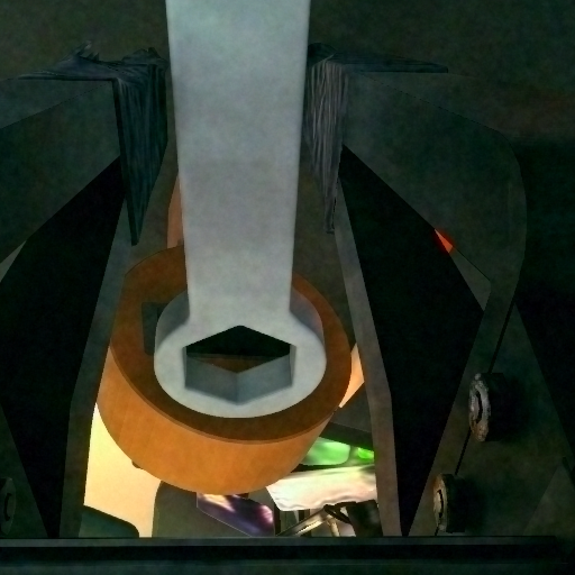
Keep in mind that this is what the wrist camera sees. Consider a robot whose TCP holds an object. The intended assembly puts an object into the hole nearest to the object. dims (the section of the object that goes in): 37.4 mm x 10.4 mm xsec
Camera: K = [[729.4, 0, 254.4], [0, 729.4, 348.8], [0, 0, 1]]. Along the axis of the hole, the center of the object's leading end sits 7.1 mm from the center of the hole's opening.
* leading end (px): x=241, y=401
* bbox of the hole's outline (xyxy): [156, 306, 310, 358]
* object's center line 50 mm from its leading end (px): x=238, y=247
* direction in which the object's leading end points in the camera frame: [0.00, 0.64, 0.76]
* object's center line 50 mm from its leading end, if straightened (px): x=309, y=259
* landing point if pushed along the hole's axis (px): x=233, y=417
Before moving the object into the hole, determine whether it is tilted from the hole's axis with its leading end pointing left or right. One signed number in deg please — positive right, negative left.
15
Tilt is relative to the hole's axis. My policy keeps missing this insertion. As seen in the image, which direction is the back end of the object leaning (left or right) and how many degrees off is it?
Left, 15 degrees
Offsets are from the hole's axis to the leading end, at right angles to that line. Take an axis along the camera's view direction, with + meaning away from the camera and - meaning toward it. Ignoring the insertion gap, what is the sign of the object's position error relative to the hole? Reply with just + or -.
-
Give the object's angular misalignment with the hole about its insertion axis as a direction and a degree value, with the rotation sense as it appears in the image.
clockwise 7 deg
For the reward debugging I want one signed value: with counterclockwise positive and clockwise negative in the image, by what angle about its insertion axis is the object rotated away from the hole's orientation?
-7°
